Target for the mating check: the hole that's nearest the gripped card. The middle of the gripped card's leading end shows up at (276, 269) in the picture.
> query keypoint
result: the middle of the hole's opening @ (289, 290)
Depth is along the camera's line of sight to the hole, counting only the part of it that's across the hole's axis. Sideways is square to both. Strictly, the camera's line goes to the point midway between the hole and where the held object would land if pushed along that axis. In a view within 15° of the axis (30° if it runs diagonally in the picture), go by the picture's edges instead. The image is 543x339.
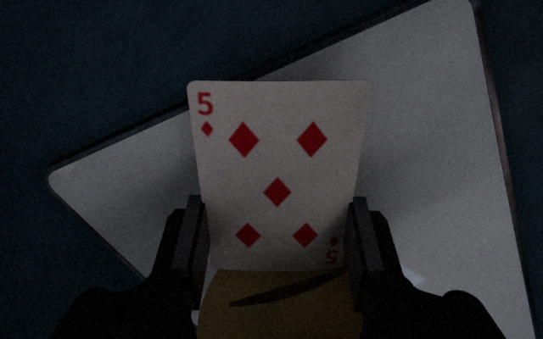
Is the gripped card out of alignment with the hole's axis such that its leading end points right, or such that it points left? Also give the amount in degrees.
23° left
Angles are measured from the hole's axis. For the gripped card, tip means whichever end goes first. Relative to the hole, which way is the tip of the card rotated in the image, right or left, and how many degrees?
Left, 23 degrees
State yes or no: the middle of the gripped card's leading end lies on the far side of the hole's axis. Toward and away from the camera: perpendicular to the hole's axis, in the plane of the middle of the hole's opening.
yes
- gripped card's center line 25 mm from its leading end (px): (277, 226)
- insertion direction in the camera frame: [0.44, 0.70, 0.56]
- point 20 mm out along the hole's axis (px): (268, 264)
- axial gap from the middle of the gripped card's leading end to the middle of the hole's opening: 13.5 mm
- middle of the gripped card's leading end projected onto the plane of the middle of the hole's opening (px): (290, 287)
